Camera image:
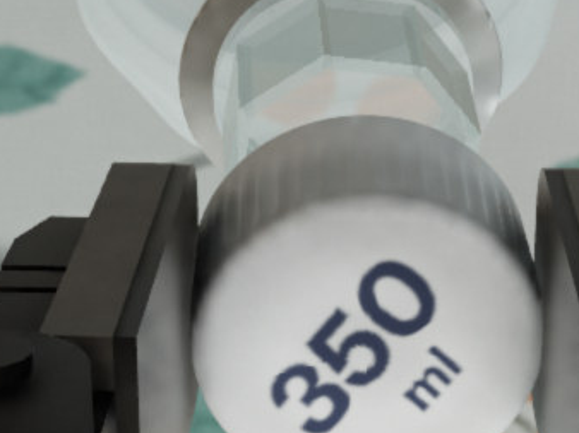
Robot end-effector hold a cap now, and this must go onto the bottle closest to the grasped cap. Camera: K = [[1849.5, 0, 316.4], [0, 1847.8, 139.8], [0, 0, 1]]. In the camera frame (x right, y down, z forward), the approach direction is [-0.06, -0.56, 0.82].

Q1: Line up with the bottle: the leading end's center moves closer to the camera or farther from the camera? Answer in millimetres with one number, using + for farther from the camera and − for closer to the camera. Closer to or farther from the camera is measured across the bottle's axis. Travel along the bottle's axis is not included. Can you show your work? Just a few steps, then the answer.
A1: Leading end at (360, 262), bottle at (351, 164)
Gap along the axis ≈ 11.5 mm
Pushed straight on, it lands at (350, 187)
Its miss has a component of 22.8 px farther from the camera
Scale that way ≈ 8.66 px/mm
Offset = 22.8 / 8.66 = 2.6 mm
=> -2.6
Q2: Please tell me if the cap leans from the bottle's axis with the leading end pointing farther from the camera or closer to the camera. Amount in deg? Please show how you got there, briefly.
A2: If it were straight, the cap would be seen about 38° from end-on
It's seen about 31° from end-on
Its back end leans 38 - 31 = 7° closer to the camera, so its leading end points farther from the camera
=> farther, 7 deg
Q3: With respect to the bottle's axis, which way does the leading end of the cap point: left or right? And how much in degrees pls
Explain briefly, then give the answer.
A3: Leading end at (360, 262)
10 mm back along its center line: (366, 323)
If it were straight, that would be at (368, 334)
The difference has a component of 1.3 px left
At about 11.85 px/mm, that's 1.3 / 11.85 = 0.1 mm
Its back end leans asin(0.1 / 10) = 1° that way, so its leading end points right
=> right, 1 deg
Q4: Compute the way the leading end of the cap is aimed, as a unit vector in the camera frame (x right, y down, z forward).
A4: [-0.03, -0.46, 0.89]
